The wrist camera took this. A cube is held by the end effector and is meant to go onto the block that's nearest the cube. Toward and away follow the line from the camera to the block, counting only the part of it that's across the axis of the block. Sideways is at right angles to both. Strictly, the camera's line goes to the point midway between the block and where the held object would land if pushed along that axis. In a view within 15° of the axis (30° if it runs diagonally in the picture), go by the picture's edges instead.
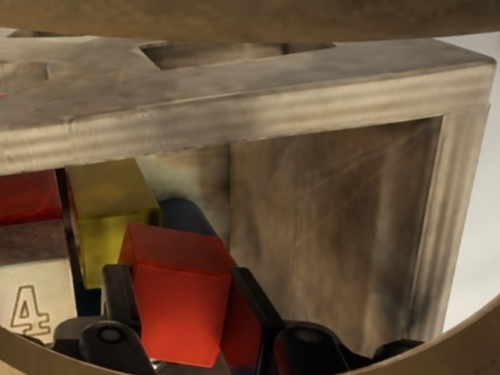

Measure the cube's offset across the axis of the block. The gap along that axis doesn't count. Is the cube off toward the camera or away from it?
toward
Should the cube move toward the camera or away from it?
away
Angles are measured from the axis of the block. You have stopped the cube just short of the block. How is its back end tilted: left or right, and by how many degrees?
Left, 4°
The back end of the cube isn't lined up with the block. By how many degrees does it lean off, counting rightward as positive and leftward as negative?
-4°
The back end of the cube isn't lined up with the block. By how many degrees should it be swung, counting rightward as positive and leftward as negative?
+4°
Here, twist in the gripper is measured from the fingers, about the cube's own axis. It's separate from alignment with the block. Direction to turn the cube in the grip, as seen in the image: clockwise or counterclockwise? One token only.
counterclockwise
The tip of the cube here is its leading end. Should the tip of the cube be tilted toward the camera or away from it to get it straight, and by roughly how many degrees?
Toward the camera, 4°
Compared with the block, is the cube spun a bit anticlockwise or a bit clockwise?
clockwise
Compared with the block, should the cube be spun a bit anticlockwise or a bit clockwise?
anticlockwise
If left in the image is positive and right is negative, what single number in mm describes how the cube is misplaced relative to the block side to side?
-9.8 mm
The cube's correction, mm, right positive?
-9.8 mm
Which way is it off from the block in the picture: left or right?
Right
